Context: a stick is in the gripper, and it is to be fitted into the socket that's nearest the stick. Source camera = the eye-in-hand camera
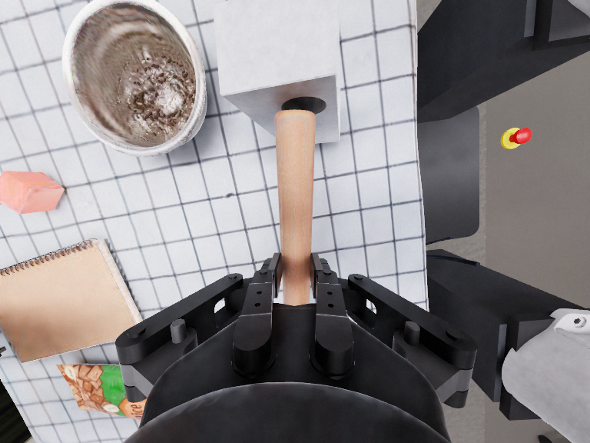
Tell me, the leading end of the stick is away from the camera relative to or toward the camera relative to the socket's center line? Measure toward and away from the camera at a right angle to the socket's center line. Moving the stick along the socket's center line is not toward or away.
toward

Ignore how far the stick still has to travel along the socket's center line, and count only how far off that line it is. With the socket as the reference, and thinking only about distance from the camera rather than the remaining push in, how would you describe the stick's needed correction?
Further from the camera

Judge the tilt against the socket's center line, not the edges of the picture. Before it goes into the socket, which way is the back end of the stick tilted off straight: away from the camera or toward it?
The back end is tilted 13.3° away from the camera.

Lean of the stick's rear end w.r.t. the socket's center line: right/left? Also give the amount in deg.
left, 1.0°

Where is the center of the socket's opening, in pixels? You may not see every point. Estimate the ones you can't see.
(303, 107)

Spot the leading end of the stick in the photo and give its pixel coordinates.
(294, 112)

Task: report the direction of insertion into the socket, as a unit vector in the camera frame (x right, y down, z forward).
[-0.02, -0.98, -0.17]

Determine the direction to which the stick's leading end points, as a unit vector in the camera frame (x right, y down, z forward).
[-0.01, -0.92, -0.39]

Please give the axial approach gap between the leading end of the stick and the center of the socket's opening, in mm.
5 mm

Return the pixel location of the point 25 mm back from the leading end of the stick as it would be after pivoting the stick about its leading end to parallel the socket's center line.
(295, 152)
